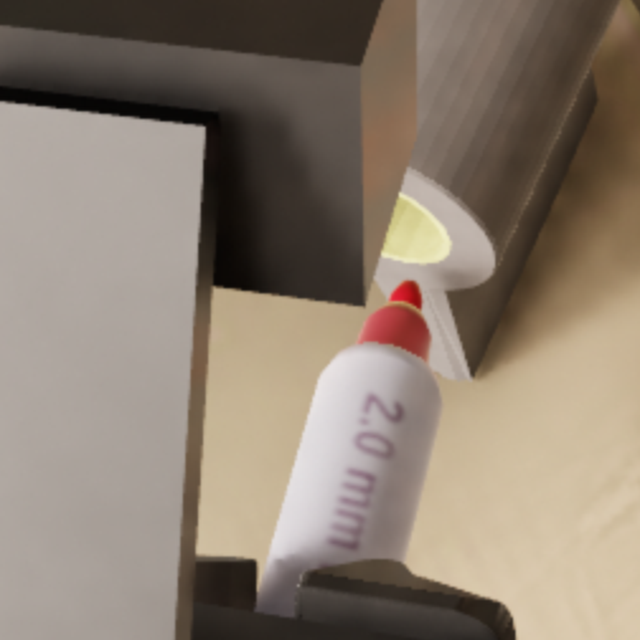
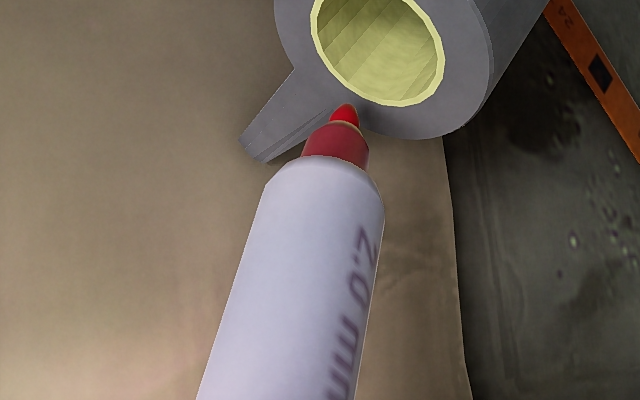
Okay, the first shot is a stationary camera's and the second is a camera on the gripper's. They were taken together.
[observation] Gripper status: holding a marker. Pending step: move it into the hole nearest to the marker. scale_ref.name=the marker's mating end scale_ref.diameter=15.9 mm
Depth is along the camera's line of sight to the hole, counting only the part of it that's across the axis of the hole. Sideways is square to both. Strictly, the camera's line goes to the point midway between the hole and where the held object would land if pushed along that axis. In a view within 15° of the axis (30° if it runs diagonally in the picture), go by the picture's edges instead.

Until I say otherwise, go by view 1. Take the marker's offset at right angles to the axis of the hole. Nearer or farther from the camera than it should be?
farther
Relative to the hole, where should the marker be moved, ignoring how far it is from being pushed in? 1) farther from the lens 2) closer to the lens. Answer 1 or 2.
2
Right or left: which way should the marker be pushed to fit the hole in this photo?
It should be pushed to the left.
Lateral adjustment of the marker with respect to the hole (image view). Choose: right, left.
Left
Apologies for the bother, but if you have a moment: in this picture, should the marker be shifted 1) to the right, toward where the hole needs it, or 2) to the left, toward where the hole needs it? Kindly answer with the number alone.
2
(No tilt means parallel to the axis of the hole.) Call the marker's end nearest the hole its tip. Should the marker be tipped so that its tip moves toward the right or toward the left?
Its tip should move toward the right.
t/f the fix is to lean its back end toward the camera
false
